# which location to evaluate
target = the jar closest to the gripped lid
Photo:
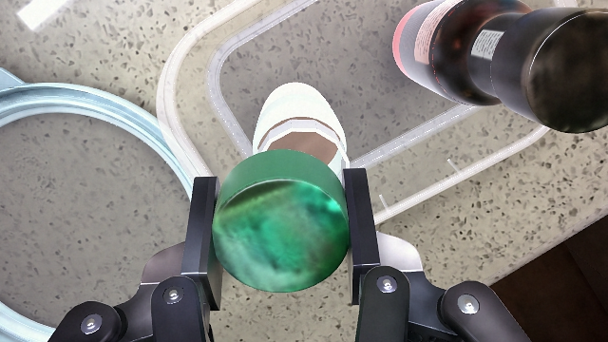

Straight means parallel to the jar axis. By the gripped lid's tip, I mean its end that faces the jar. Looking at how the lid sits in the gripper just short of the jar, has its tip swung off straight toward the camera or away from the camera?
Its tip has swung 11° toward the camera.
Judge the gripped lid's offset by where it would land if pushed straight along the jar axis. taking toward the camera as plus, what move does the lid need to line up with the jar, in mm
+1.5 mm
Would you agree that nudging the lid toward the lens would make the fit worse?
No
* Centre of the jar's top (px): (302, 173)
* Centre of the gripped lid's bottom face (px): (282, 207)
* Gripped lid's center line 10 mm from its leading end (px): (281, 225)
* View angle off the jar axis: 19°
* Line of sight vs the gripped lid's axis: 33°
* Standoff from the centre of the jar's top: 2.89 cm
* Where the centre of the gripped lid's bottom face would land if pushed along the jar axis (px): (282, 178)
